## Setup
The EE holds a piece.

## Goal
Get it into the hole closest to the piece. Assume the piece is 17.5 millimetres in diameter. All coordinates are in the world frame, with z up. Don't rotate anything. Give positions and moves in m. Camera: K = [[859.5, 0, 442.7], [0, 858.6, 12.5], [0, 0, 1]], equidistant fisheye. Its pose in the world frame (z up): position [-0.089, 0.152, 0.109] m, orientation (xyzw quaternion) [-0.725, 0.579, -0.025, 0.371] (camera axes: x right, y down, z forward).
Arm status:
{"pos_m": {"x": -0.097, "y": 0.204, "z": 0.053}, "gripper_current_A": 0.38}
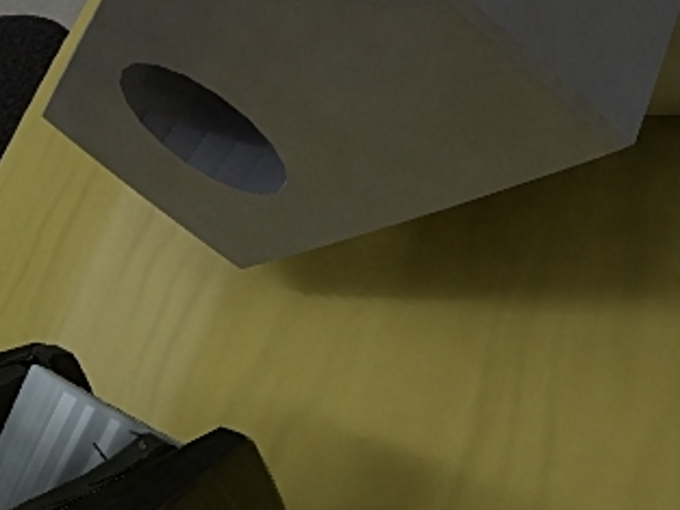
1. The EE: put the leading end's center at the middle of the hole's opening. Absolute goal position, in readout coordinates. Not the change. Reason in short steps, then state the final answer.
Now at {"x": -0.097, "y": 0.204, "z": 0.053}
Move by {"x": 0.028, "y": 0.013, "z": -0.006}
x: -0.097 + 0.028 = -0.069
y: 0.204 + 0.013 = 0.217
z: 0.053 - 0.006 = 0.047
Final answer: {"x": -0.069, "y": 0.217, "z": 0.047}

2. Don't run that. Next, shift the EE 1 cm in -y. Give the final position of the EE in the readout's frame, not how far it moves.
{"x": -0.097, "y": 0.194, "z": 0.053}
